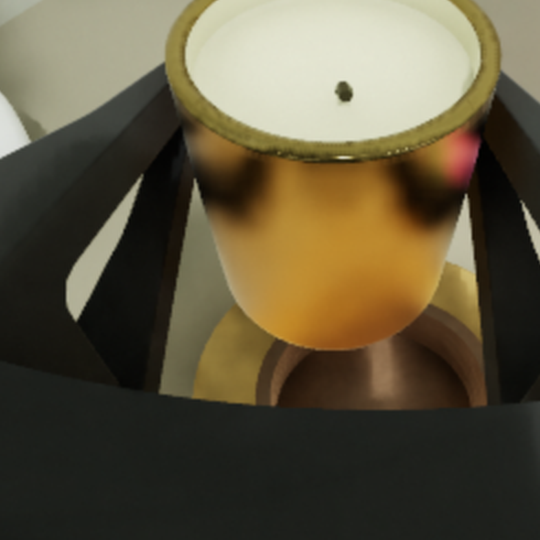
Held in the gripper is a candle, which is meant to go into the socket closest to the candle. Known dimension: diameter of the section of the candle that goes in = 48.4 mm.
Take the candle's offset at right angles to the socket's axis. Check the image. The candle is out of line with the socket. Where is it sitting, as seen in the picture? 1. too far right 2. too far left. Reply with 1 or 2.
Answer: 2
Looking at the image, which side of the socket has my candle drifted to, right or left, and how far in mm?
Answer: Left, 13.4 mm
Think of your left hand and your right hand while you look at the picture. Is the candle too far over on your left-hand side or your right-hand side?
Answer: It's too far over on the left-hand side.
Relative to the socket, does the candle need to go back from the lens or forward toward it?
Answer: Forward toward the lens, 20.4 mm.
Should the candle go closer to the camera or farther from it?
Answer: Closer
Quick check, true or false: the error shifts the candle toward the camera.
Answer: False
